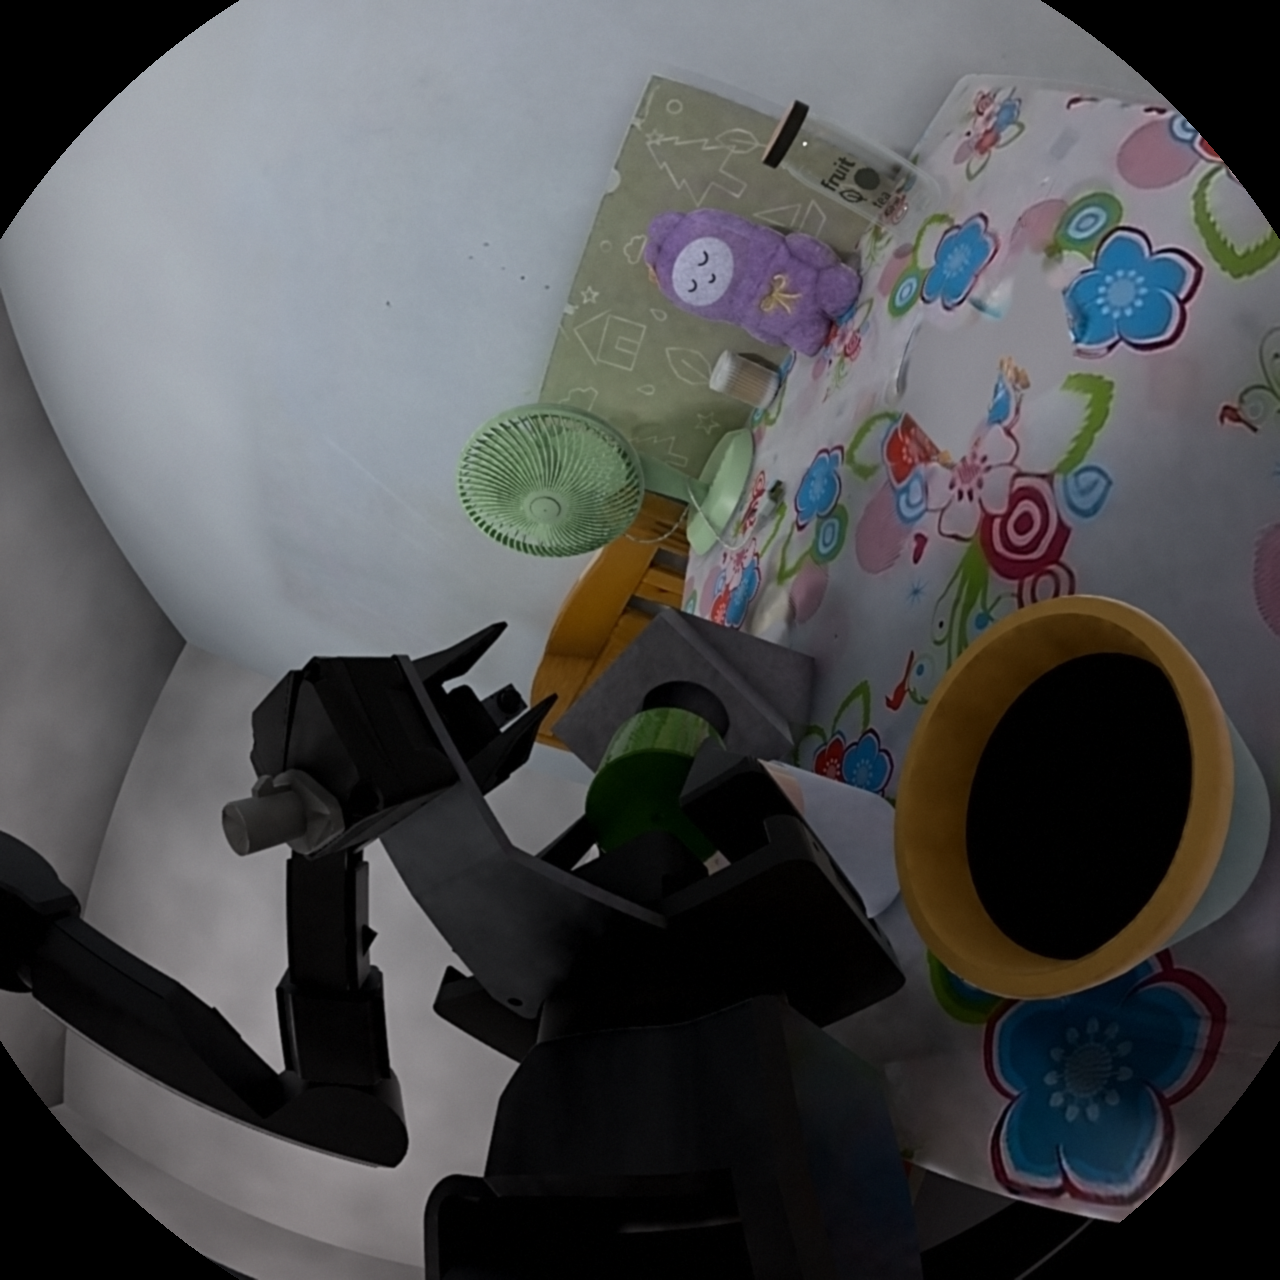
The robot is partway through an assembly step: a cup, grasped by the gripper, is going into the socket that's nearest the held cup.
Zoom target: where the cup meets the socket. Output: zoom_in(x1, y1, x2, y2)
zoom_in(530, 610, 750, 830)
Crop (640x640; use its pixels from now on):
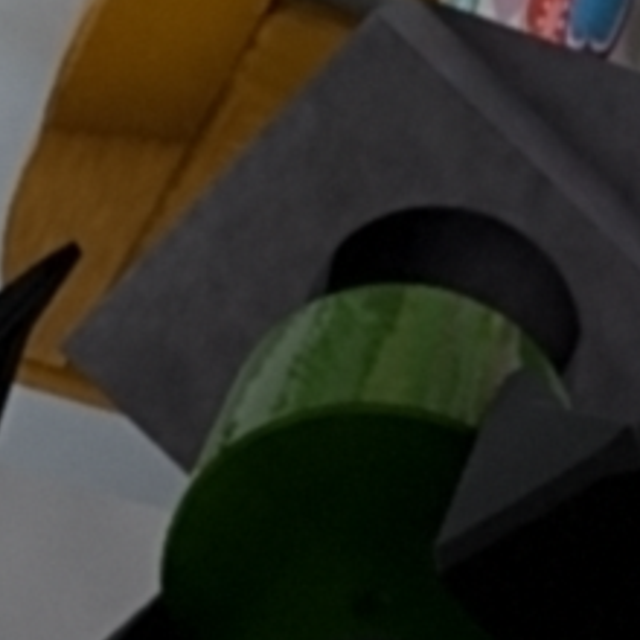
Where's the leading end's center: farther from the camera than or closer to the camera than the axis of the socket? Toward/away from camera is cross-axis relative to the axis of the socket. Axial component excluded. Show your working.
Leading end at (398, 452), socket at (439, 343)
Gap along the axis ≈ 61.2 mm
Pushed straight in, it lands at (443, 332)
Its miss has a component of 11.9 px closer to the camera
Scale that way ≈ 5.13 px/mm
Offset = 11.9 / 5.13 = 2.3 mm
Answer: Closer
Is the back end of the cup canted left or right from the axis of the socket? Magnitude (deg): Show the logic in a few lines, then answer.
Leading end at (398, 452)
30 mm back along its center line: (381, 544)
If it were straight, that would be at (365, 536)
The difference has a component of 17.8 px right
At about 7.81 px/mm, that's 17.8 / 7.81 = 2.3 mm
Its back end leans asin(2.3 / 30) = 4° that way, so its leading end points left
Answer: Right, 4°
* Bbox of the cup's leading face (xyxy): [223, 283, 576, 606]
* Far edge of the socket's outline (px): (393, 465)
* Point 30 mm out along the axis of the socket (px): (419, 396)
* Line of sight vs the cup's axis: 24°
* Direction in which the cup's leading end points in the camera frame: [0.12, -0.17, 0.98]
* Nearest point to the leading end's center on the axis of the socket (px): (393, 465)
